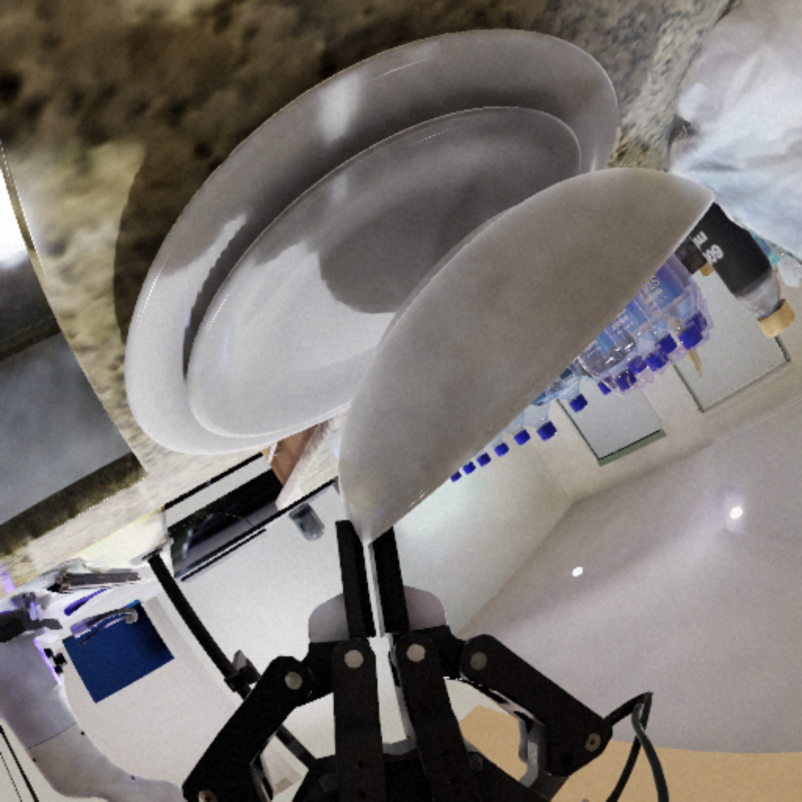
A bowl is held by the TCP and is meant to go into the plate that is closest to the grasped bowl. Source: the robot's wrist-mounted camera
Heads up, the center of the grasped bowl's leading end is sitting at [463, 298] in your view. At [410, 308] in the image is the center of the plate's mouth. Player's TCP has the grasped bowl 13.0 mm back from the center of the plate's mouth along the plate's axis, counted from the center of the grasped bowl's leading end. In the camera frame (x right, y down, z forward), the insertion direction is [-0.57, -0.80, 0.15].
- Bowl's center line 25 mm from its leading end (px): [502, 336]
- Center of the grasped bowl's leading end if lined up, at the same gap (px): [426, 329]
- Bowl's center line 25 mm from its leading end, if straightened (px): [497, 341]
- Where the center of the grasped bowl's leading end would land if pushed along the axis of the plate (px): [446, 277]
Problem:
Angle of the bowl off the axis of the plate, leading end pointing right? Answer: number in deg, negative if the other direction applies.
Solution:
-7
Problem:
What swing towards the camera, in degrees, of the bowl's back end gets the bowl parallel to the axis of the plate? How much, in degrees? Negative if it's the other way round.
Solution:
-1
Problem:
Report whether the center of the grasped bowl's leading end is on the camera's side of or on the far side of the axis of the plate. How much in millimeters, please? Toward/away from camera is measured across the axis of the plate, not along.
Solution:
Hard to tell from this view: probably between 4 mm to the camera's side and 6 mm to the far side. A closer look or another angle would help.
